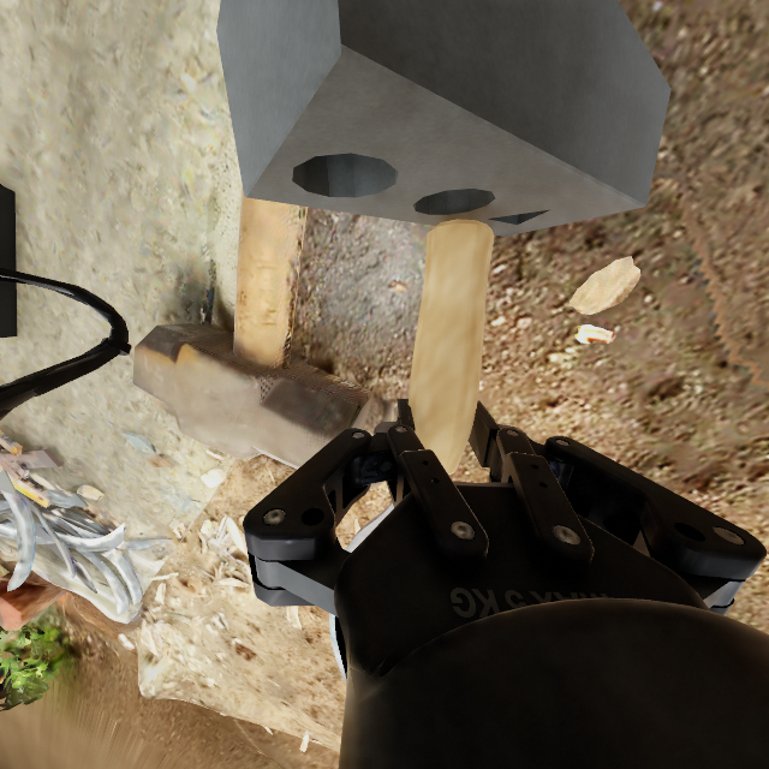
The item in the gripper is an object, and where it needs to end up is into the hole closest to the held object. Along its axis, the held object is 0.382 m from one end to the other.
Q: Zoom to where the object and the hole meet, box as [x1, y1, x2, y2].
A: [250, 80, 640, 470]
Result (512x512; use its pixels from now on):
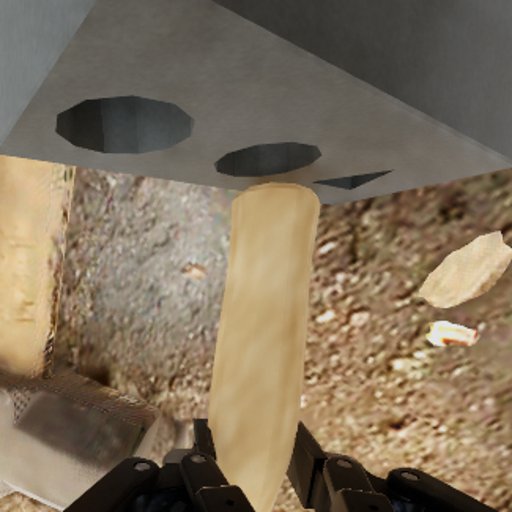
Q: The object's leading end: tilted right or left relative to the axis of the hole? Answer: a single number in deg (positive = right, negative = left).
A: +5
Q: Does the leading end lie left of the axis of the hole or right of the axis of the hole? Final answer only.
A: Right
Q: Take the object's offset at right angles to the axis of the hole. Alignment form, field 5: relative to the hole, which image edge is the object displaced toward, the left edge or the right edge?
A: Right edge
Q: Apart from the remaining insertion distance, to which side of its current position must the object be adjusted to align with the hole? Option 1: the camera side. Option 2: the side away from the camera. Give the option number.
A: 1
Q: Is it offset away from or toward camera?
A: Away
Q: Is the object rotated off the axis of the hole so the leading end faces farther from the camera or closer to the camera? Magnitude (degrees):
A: Farther, 8°
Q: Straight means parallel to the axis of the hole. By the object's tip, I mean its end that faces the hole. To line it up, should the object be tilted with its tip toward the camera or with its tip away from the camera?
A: Tilt it 8° with its tip toward the camera.
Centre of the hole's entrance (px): (265, 161)
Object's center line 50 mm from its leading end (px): (261, 331)
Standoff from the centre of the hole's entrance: 8 mm
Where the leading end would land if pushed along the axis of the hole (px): (276, 174)
